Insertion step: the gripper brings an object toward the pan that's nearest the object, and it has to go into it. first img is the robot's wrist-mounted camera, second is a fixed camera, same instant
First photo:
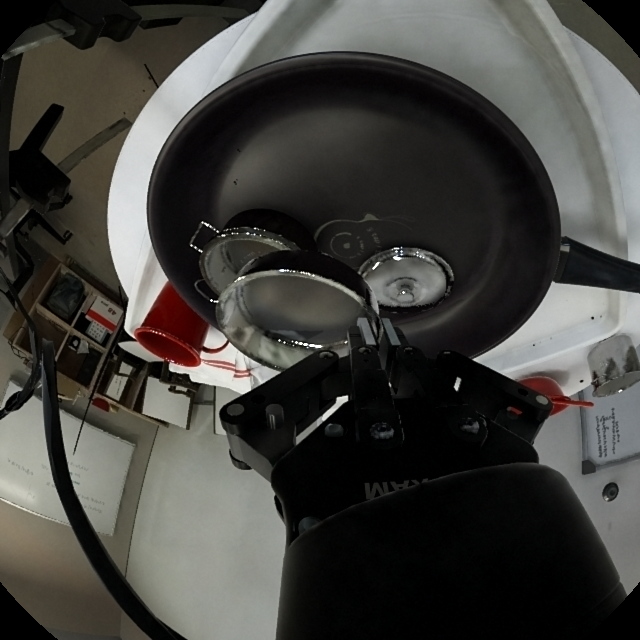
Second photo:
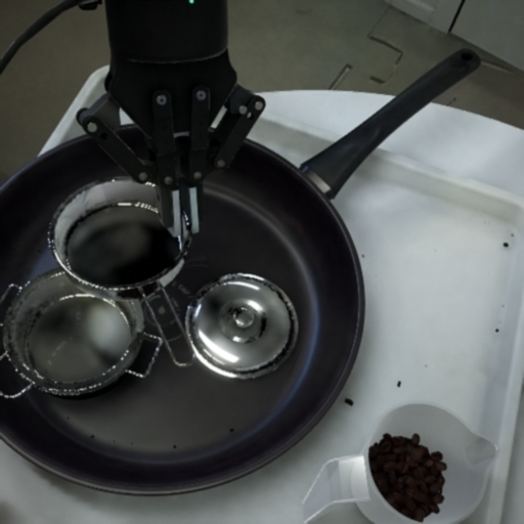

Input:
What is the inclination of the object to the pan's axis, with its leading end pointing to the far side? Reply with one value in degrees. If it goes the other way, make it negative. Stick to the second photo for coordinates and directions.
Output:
-6

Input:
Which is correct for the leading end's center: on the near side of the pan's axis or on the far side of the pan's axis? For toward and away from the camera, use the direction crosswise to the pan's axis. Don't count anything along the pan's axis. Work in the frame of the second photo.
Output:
far side

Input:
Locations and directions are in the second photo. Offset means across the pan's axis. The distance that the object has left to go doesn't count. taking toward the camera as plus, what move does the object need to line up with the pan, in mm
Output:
+14.3 mm

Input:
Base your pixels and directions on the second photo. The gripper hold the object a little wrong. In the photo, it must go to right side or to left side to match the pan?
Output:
Right side

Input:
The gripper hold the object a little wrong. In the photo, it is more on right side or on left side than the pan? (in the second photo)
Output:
Left side

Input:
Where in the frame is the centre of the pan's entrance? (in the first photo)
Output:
(343, 291)

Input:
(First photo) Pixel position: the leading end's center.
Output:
(304, 304)

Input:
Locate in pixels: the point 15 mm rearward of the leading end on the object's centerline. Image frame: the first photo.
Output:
(300, 323)

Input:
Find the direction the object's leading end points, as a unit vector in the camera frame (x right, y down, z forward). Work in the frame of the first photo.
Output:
[0.14, -0.77, 0.63]

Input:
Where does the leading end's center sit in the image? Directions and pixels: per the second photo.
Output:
(124, 249)

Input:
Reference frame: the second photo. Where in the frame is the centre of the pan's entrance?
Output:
(162, 281)

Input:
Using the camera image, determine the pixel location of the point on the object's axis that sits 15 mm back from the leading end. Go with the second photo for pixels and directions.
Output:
(122, 237)

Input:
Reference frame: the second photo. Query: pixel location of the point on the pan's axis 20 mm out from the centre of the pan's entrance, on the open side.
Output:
(161, 269)

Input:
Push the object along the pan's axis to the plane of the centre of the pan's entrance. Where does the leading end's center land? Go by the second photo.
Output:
(127, 268)

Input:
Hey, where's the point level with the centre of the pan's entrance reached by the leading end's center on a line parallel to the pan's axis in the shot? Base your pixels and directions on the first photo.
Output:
(312, 270)

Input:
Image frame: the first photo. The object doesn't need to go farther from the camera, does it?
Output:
Yes, it does.
